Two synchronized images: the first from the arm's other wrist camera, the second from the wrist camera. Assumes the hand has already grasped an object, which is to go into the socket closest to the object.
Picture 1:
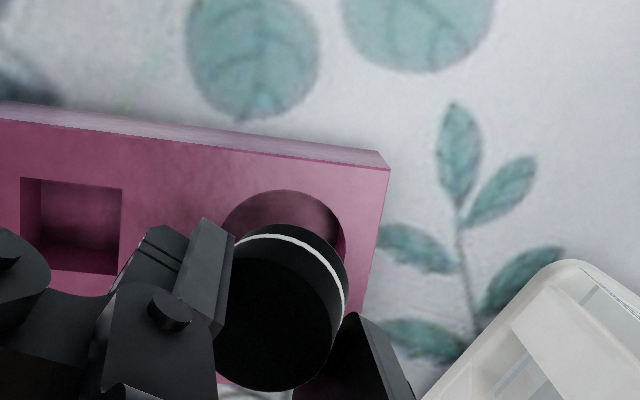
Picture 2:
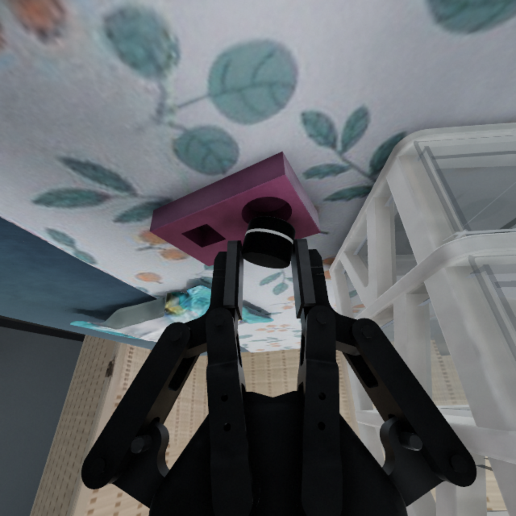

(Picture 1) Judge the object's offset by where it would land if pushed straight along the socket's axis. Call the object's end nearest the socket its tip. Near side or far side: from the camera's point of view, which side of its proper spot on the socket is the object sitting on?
Far side

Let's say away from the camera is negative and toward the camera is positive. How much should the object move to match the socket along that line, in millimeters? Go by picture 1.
+3 mm

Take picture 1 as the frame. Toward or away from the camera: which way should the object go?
Toward the camera

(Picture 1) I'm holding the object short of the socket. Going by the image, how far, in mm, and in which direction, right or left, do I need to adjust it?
1 mm, left

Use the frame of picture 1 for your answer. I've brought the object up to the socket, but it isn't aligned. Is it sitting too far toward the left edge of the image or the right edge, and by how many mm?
The right edge, 1 mm

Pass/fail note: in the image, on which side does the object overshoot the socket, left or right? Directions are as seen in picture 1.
Right

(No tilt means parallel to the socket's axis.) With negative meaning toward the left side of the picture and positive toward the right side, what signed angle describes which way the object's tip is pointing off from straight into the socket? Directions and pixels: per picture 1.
+19°

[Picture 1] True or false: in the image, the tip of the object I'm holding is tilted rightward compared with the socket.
True

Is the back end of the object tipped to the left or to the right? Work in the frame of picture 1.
left
